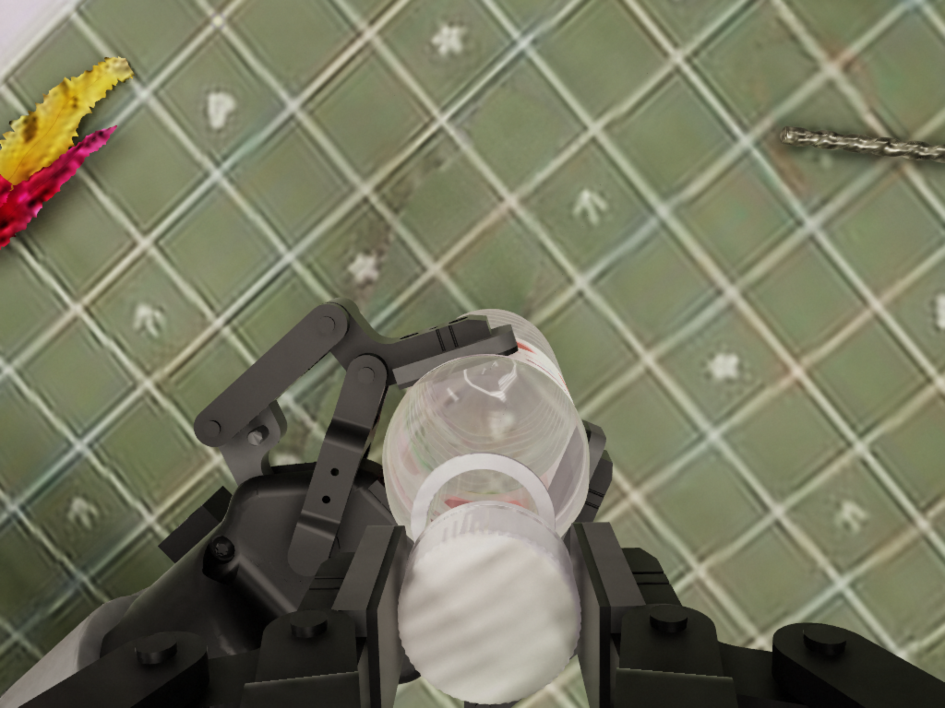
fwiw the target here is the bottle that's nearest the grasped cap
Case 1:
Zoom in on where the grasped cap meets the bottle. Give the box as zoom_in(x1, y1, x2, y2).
zoom_in(250, 288, 670, 708)
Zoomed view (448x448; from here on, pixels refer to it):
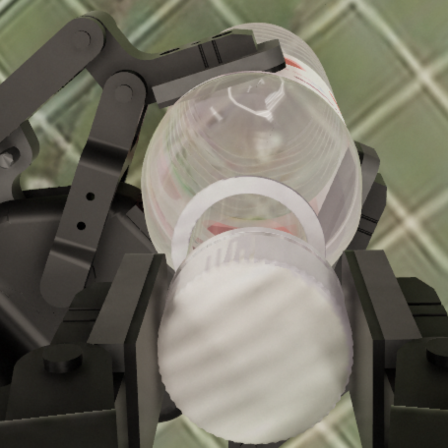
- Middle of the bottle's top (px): [248, 251]
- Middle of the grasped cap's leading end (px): [255, 313]
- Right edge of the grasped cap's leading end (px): [345, 316]
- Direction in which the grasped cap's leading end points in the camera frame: [0.02, -0.15, 0.99]
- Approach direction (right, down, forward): [0.03, -0.15, 0.99]
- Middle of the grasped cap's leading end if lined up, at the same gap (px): [245, 326]
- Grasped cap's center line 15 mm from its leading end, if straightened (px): [254, 352]
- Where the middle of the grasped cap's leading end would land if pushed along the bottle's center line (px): [256, 240]
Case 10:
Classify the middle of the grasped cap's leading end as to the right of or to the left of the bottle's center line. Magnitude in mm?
Right, 2 mm
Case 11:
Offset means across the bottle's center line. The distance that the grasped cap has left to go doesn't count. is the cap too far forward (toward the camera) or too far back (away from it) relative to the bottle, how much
too far forward, 2 mm
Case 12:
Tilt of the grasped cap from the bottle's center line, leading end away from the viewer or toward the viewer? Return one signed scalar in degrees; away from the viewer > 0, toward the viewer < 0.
-0.2
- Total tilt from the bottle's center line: 0.2°
